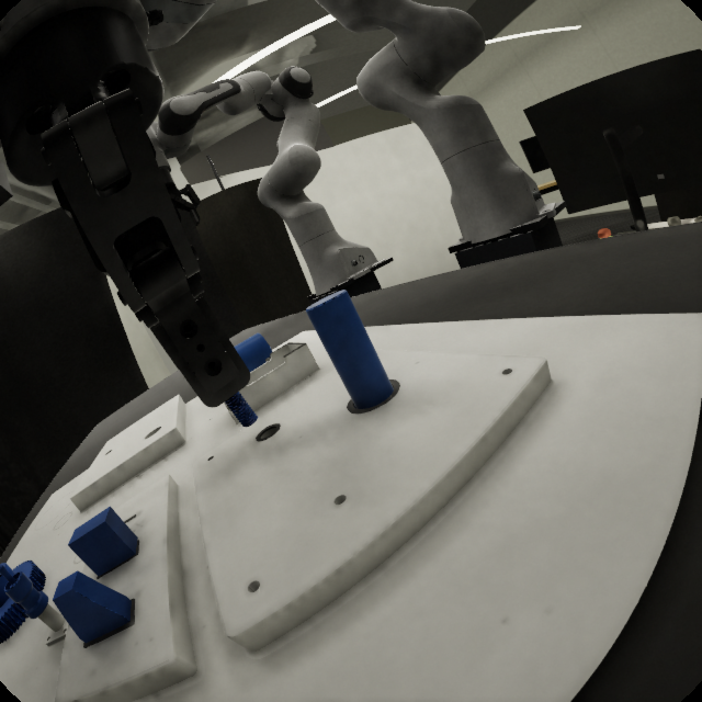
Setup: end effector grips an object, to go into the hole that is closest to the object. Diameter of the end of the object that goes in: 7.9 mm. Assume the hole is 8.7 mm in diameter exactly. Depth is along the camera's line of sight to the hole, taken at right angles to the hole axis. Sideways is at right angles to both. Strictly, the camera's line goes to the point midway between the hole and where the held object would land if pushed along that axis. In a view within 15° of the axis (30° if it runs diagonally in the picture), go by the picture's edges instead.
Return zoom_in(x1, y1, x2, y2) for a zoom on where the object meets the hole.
zoom_in(200, 380, 310, 490)
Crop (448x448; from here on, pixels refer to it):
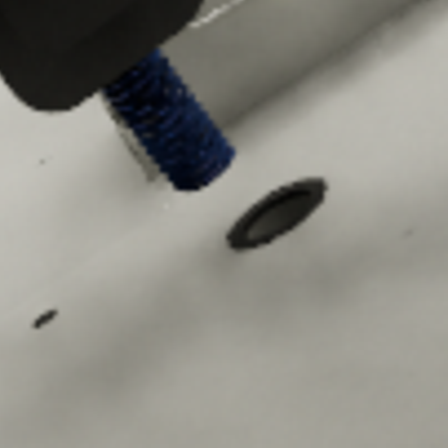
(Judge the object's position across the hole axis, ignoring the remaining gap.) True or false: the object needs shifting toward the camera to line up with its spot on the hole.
True
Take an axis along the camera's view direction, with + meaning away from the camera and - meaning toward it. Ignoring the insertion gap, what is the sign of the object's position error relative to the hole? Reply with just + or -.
+
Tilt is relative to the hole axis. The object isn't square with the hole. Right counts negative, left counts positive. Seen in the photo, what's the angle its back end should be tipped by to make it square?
-4°
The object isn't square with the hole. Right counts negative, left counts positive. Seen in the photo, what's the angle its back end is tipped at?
4°
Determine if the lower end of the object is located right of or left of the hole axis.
left
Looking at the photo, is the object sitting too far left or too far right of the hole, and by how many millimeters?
Too far left, 4.0 mm
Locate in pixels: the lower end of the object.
(205, 170)
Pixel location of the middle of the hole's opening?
(276, 213)
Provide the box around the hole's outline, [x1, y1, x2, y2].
[241, 188, 312, 238]
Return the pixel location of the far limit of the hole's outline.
(268, 201)
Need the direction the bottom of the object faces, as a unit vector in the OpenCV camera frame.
[0.45, 0.81, 0.37]
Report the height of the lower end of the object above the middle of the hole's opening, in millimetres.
6.9 mm
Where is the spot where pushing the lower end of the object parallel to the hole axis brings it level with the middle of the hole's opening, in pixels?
(238, 221)
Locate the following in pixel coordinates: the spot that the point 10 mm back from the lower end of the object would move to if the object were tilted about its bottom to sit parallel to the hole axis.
(157, 94)
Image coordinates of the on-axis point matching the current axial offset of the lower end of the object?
(242, 161)
